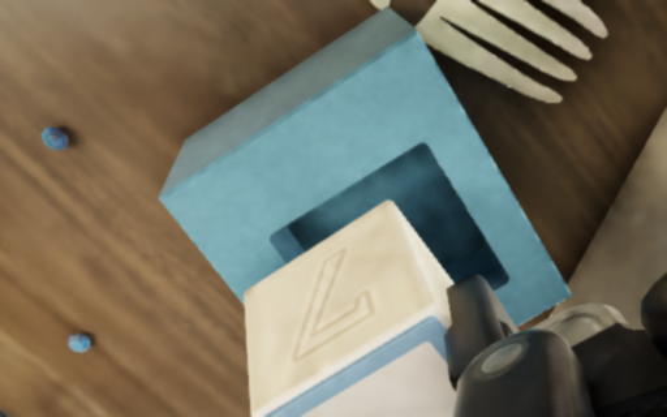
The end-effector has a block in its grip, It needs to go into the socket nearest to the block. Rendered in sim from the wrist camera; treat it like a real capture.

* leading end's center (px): (362, 300)
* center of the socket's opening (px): (392, 259)
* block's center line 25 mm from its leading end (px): (392, 402)
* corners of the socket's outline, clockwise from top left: (266, 237), (424, 138), (511, 280), (363, 366)
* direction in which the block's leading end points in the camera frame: [-0.14, -0.49, 0.86]
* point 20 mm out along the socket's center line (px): (409, 312)
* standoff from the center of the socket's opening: 9.5 mm
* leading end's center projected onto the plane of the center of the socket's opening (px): (357, 276)

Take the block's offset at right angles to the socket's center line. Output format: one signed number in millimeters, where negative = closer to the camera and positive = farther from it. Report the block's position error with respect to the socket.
1.5

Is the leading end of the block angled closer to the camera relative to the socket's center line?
yes

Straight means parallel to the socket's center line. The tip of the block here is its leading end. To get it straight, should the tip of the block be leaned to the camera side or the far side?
Lean it 9° to the far side.

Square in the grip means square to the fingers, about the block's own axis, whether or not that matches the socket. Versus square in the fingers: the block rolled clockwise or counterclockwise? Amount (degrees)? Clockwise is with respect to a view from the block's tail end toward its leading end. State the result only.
0°

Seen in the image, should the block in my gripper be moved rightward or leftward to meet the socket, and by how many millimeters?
Rightward, 7.2 mm

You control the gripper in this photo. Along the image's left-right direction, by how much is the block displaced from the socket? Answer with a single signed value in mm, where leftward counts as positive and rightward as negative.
+7.2 mm

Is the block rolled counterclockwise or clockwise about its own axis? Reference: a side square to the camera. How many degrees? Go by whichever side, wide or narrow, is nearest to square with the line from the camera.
counterclockwise, 20°

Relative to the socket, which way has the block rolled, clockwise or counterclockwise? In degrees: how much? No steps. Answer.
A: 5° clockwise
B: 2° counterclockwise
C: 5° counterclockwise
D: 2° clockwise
B

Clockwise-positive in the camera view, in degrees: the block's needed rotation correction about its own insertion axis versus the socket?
2°
